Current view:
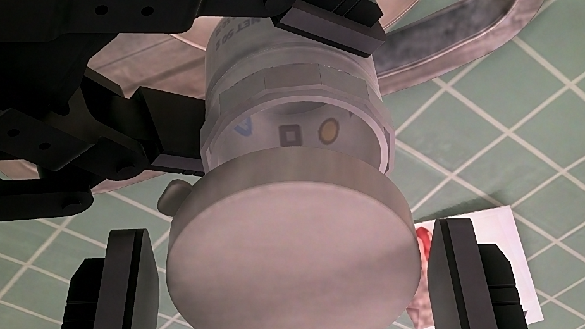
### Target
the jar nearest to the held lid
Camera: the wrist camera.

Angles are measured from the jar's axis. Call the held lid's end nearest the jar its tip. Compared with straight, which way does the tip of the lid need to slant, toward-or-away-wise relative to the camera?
Toward the camera
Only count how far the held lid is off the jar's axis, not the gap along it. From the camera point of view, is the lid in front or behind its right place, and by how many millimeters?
In front, 12 mm
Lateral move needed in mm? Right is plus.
5 mm
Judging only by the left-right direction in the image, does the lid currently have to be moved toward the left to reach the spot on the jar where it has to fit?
No
